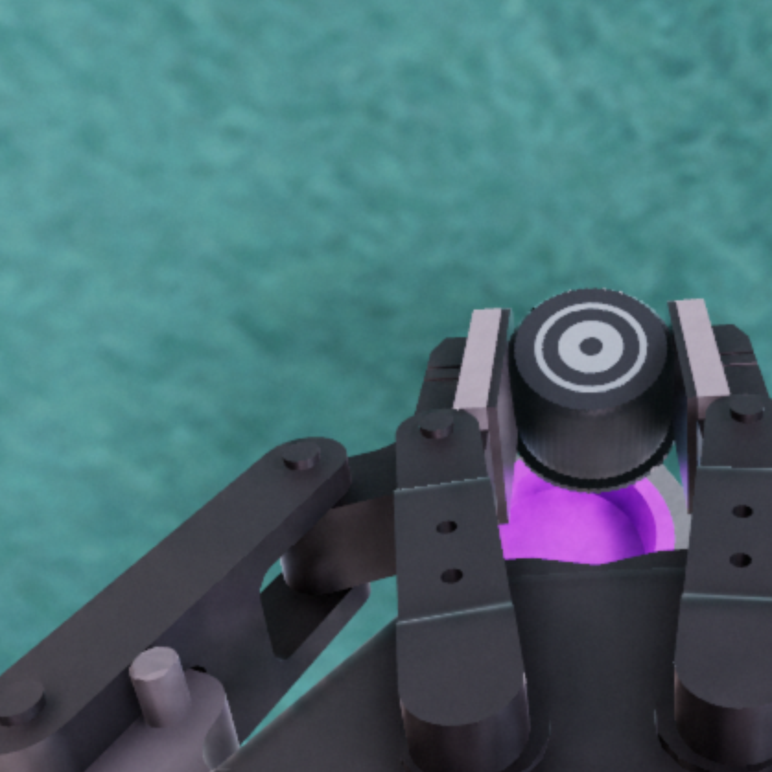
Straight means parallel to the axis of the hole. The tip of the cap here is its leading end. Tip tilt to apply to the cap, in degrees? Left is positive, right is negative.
+10.8°

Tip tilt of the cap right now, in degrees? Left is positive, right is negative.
-10.8°

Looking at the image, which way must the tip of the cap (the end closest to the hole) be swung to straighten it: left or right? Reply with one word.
left

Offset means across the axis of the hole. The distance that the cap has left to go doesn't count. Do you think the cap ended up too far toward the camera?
Yes

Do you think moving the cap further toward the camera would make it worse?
Yes

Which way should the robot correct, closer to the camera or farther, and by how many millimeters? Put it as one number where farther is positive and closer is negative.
+1.6 mm

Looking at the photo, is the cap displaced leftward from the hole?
Yes

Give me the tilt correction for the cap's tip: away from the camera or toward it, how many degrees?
Toward the camera, 8.8°
